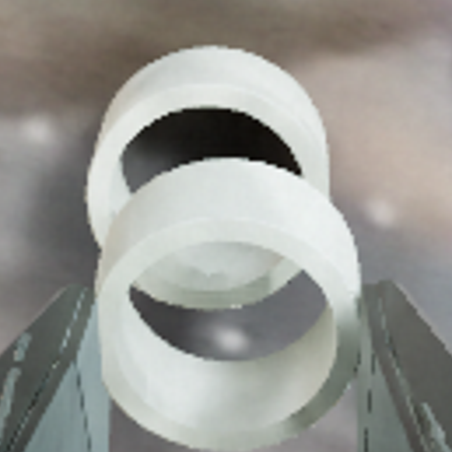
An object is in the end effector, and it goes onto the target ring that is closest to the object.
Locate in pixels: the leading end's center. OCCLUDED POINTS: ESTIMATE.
(229, 272)

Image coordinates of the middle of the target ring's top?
(208, 199)

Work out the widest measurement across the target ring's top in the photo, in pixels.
245

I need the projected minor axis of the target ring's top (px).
226

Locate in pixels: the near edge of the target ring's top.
(217, 83)

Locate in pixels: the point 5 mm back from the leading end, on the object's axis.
(227, 305)

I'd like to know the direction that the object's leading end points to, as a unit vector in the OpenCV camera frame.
[0.01, -0.36, 0.93]

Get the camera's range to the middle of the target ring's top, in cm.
15.9 cm

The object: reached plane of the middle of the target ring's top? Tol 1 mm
no

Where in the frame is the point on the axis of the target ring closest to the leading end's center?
(203, 244)

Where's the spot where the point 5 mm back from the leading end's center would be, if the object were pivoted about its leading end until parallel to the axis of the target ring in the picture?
(227, 299)

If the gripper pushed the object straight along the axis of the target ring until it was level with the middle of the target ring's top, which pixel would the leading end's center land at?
(232, 225)

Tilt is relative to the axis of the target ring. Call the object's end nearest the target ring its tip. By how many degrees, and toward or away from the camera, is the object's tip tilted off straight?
6 degrees, toward the camera.

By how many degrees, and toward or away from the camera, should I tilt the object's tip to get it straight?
6 degrees, away from the camera.

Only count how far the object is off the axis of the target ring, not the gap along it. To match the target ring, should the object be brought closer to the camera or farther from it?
Closer

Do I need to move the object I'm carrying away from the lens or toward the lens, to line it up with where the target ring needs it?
I need to move it toward the lens.
